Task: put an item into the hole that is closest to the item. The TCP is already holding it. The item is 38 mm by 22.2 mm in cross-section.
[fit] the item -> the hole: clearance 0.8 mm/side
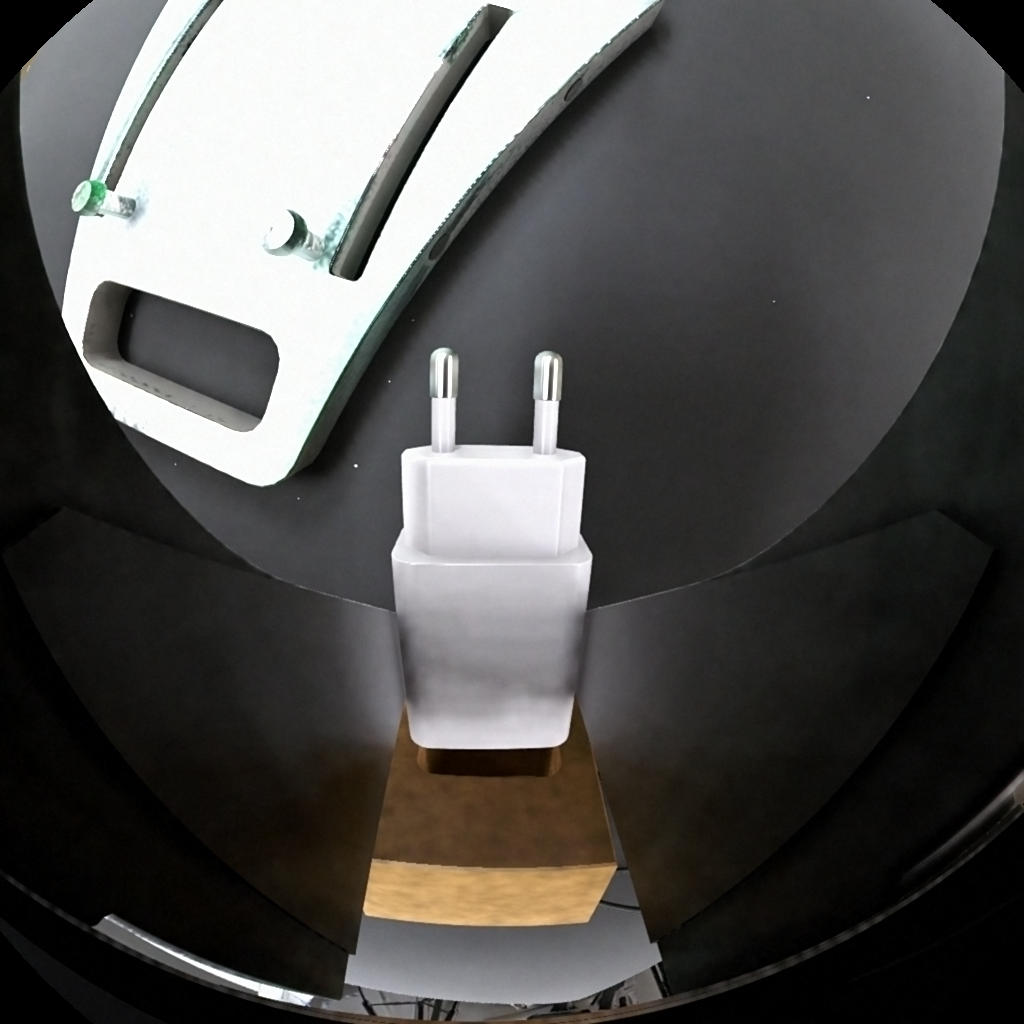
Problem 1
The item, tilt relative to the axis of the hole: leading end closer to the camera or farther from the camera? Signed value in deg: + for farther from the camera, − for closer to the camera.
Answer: -0.8
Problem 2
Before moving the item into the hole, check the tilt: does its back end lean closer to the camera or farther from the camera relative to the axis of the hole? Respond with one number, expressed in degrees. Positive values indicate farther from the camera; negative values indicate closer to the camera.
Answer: 0.8
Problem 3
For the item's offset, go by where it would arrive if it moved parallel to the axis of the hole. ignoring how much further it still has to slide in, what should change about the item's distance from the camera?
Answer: make it farther
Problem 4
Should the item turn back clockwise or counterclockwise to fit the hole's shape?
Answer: clockwise
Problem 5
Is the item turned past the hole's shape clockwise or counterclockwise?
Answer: counterclockwise
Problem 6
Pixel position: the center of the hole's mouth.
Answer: (489, 744)
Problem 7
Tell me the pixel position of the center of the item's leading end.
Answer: (489, 717)
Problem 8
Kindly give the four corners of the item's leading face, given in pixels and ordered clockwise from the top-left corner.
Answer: (417, 687), (558, 687), (571, 746), (408, 747)
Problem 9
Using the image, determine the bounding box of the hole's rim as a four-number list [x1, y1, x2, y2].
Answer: [414, 713, 563, 776]
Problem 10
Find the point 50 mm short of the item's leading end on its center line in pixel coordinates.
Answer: (492, 529)
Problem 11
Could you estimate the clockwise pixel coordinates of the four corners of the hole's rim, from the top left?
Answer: (425, 713), (554, 717), (563, 776), (414, 772)
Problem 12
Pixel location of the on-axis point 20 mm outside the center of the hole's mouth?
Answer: (491, 694)
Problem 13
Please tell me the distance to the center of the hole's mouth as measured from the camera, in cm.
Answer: 13.5 cm
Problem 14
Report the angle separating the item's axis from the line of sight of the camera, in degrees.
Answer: 45.9°
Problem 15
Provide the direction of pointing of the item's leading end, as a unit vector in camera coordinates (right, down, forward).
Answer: [-0.04, 0.95, 0.31]
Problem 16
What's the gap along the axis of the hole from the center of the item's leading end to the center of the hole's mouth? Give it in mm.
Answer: 18.0 mm
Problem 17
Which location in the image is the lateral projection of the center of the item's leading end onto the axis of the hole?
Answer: (491, 700)
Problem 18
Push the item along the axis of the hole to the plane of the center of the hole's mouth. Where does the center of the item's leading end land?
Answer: (487, 761)
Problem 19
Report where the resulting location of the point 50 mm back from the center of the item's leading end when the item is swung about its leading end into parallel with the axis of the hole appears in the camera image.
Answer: (495, 530)
